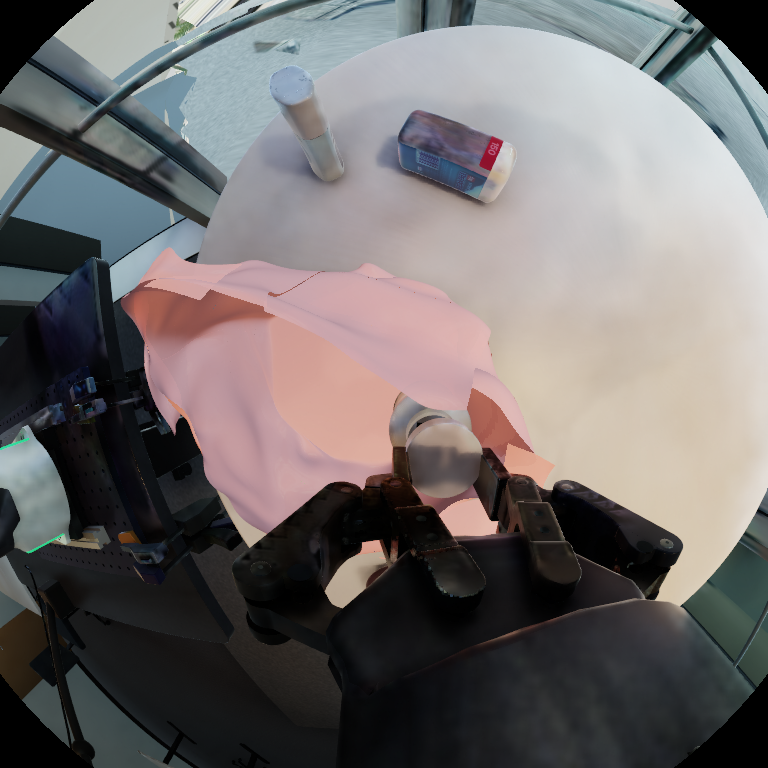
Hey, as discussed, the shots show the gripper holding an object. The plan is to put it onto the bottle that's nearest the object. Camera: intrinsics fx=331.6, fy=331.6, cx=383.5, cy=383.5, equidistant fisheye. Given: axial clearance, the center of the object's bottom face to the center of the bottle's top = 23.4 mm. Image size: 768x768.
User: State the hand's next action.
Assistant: It's lined up and straight, so guide it straight on.
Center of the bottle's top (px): x=433, y=440
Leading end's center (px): x=441, y=454
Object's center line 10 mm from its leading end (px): x=443, y=460
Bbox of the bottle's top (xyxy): [407, 415, 459, 465]
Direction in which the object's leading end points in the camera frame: [0.05, -0.11, 0.99]
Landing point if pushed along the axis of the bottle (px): x=437, y=442
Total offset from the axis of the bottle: 2 mm
